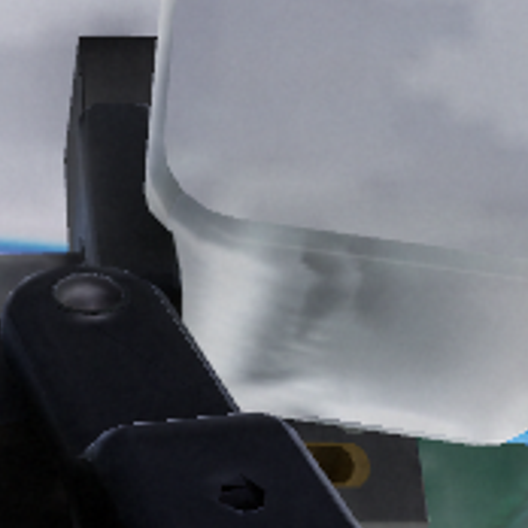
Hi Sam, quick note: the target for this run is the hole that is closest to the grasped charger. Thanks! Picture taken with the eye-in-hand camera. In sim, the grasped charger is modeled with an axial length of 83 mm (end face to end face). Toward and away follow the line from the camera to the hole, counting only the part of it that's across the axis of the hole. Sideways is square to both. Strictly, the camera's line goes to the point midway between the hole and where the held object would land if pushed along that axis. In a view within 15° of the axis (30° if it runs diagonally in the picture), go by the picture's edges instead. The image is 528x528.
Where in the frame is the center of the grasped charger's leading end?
x=271, y=415
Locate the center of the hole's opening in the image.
x=259, y=465
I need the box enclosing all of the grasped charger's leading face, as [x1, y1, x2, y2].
[177, 392, 366, 439]
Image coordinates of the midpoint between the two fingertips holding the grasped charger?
x=341, y=194
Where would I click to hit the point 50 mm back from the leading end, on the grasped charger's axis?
x=347, y=246
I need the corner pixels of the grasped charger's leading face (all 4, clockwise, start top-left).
x=179, y=392, x=366, y=410, x=365, y=439, x=177, y=420
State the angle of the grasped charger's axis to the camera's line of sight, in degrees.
20°
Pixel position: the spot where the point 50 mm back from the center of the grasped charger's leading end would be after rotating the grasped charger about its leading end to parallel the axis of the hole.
x=355, y=194
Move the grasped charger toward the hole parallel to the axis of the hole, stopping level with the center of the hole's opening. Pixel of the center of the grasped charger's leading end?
x=253, y=465
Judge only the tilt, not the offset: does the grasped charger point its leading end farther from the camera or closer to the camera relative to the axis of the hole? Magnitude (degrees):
farther, 6°
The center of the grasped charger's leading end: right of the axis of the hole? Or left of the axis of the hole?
left
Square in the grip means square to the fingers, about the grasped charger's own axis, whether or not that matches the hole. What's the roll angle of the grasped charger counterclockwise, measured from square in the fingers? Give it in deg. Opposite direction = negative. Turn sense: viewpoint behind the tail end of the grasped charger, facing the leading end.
-5
